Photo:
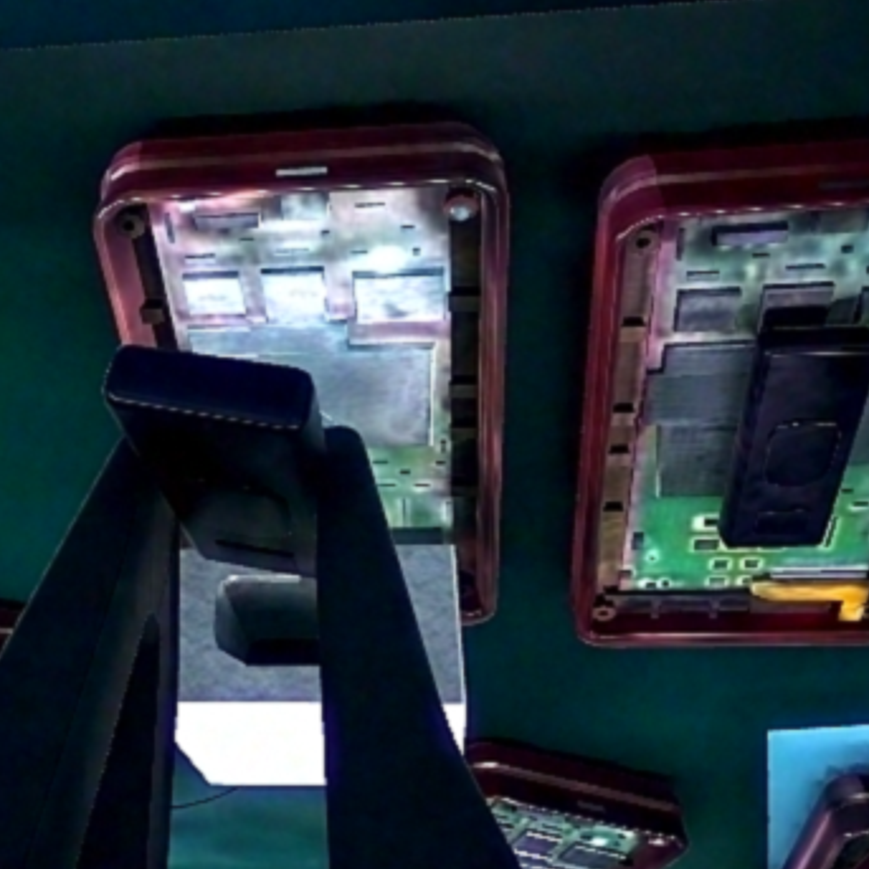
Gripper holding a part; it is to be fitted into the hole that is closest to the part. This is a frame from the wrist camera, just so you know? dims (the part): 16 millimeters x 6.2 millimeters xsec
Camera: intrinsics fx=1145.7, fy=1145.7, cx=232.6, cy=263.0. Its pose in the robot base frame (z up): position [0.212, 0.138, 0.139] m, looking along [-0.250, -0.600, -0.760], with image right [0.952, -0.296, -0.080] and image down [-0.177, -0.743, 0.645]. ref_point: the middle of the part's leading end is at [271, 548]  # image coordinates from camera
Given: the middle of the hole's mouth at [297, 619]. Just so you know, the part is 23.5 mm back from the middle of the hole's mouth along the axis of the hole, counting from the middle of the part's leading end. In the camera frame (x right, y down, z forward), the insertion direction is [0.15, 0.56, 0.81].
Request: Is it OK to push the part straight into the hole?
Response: Not yet. Swing the part's tail end 5 deg away from the camera, pivoting on its leading end. Roll it 11 deg counterclockwise, as seen from its tail end. Then push it straight in.
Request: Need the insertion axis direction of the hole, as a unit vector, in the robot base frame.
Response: [-0.16, -0.95, -0.26]
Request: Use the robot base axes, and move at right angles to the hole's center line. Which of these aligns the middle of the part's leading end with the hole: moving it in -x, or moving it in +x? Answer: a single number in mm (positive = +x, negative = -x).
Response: 0
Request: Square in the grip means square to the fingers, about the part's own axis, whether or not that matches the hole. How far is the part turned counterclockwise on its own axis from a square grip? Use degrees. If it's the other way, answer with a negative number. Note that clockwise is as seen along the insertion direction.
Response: -11
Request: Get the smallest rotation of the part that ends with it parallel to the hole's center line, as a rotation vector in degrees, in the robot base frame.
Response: [-5, 1, 1]
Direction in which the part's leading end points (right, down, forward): [0.14, 0.48, 0.86]
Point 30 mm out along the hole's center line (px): [268, 528]
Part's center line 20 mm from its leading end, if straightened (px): [246, 471]
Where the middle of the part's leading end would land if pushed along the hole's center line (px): [294, 617]
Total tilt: 6 deg
